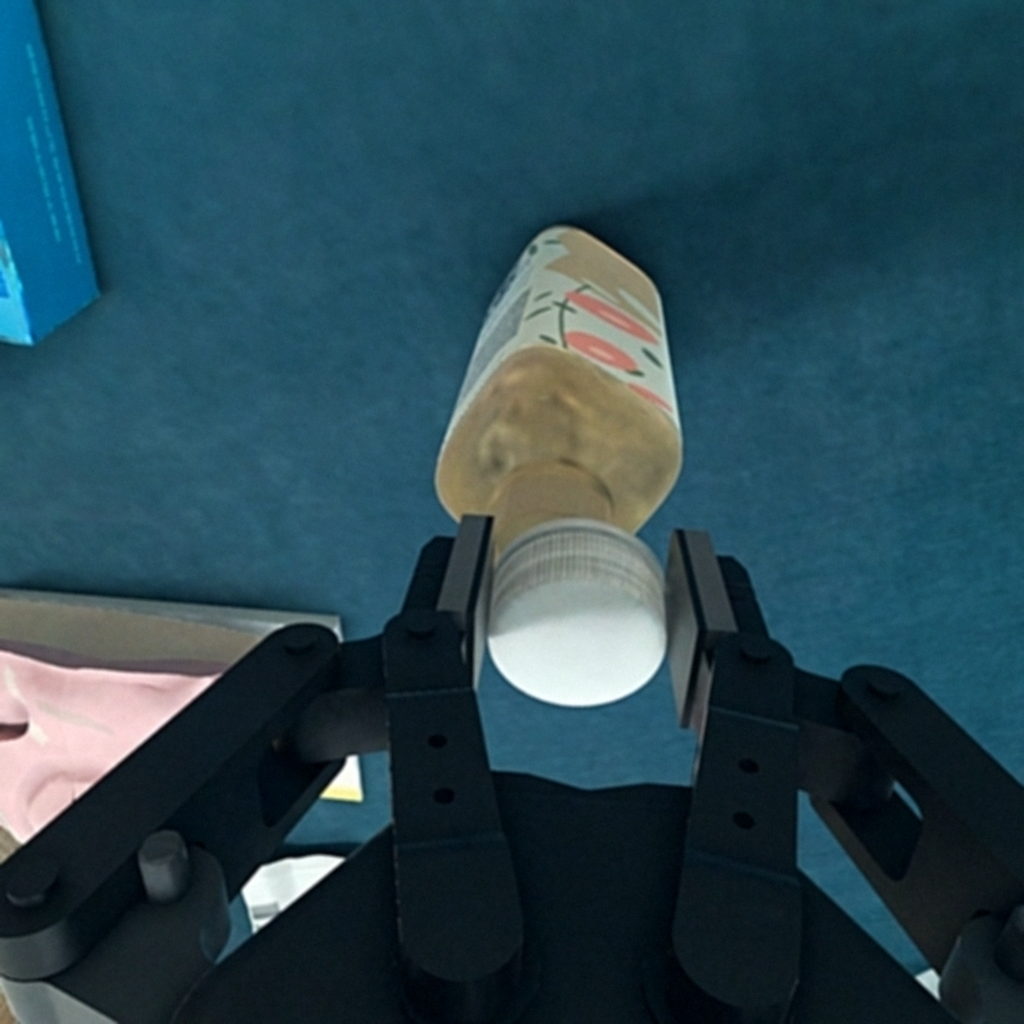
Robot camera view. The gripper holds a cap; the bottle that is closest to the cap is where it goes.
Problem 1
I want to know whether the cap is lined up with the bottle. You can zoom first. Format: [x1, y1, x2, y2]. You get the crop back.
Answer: [390, 350, 730, 690]
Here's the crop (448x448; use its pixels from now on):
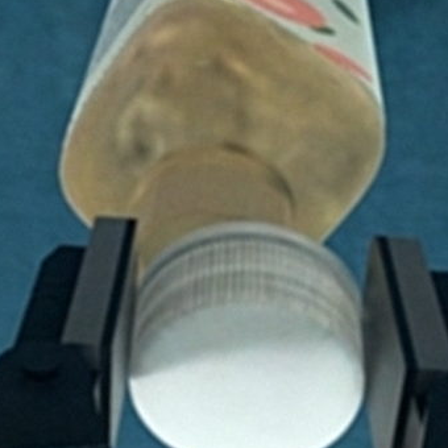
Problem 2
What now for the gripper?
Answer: Move the cap 7 mm left and 4 mm farther from the camera. Then slide it straight on.
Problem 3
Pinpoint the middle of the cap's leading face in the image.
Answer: x=246, y=312
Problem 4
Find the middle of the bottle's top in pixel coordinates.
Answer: x=206, y=284
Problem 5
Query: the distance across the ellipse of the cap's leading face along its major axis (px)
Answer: 228
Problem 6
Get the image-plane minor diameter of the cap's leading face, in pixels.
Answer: 174
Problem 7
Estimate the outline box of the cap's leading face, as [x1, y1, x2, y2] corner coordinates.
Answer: [133, 220, 361, 395]
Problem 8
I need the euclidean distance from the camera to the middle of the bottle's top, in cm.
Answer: 19.9 cm
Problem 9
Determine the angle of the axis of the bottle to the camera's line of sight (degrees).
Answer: 36.6
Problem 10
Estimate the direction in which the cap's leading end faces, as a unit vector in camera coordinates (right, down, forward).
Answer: [0.07, -0.57, 0.82]
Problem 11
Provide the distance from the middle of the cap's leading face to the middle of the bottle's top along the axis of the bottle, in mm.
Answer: 12
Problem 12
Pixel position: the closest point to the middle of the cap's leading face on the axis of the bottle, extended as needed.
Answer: x=202, y=327
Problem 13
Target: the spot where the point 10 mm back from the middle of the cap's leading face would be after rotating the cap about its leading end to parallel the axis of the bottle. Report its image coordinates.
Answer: x=244, y=351
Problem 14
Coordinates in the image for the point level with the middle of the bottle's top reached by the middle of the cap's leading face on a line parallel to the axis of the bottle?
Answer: x=248, y=269
